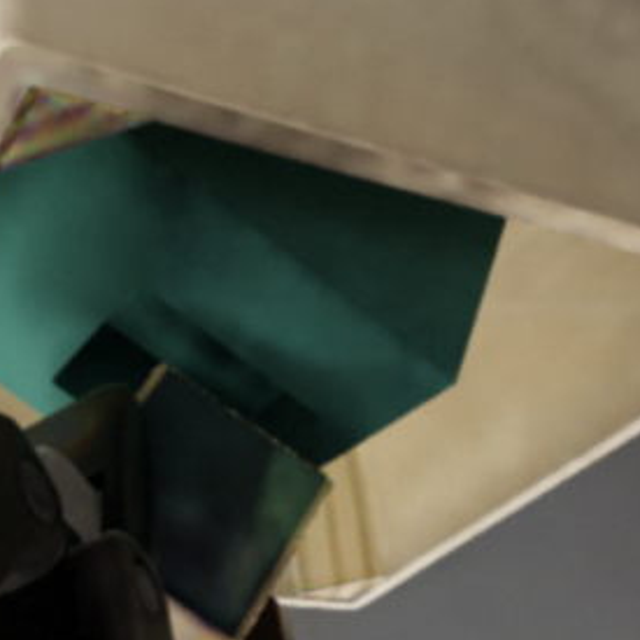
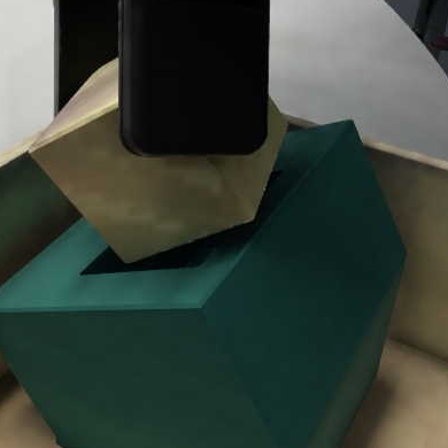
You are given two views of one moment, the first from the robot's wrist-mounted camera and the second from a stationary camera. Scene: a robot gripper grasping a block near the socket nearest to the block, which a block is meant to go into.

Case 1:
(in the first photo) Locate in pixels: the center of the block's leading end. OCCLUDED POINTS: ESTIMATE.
(219, 457)
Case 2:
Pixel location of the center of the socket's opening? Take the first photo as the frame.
(177, 398)
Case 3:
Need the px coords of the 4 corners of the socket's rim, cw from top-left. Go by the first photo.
(139, 282), (322, 418), (209, 495), (49, 381)
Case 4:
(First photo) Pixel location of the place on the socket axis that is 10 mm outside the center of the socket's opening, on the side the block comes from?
(151, 447)
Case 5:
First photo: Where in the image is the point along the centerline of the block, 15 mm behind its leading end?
(167, 536)
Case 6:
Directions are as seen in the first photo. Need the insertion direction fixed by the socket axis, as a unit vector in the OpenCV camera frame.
[0.39, -0.68, 0.63]
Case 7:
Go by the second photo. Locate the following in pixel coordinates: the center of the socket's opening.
(182, 221)
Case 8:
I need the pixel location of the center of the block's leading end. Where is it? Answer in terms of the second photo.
(210, 193)
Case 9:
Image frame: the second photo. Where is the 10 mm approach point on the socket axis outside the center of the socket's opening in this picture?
(159, 178)
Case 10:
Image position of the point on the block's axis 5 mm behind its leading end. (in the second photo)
(195, 173)
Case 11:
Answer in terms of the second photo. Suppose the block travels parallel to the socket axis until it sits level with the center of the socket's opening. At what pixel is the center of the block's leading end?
(221, 214)
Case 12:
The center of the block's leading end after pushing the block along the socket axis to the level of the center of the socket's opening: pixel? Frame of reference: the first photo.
(231, 433)
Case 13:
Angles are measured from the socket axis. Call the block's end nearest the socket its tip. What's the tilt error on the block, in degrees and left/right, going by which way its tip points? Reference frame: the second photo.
10.0° right
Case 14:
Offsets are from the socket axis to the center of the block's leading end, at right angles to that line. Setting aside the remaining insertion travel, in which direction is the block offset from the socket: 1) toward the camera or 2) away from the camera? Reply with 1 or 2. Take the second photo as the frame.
1
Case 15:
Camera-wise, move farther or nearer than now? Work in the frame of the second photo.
Farther
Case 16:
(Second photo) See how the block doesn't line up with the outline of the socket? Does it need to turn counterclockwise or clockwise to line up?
clockwise
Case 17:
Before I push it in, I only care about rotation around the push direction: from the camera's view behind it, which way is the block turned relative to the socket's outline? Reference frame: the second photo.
Counterclockwise
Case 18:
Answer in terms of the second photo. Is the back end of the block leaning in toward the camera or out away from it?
toward
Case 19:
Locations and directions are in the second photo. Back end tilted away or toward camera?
toward
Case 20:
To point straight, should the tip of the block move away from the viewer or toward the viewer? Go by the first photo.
away
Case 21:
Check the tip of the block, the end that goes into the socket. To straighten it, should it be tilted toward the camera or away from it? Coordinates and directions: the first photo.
Away from it
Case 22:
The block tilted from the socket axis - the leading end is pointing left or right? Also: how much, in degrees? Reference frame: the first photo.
Right, 6.9°
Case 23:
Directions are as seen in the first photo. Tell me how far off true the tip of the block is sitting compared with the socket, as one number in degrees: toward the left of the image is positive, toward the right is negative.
-6.9°
